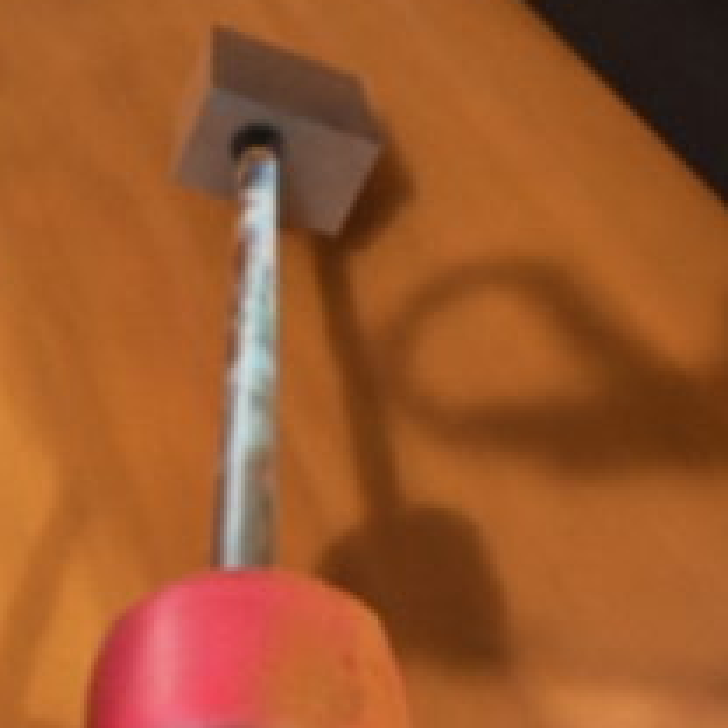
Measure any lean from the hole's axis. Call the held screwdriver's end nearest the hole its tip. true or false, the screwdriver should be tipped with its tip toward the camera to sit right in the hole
false

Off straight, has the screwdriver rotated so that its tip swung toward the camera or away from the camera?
Toward the camera
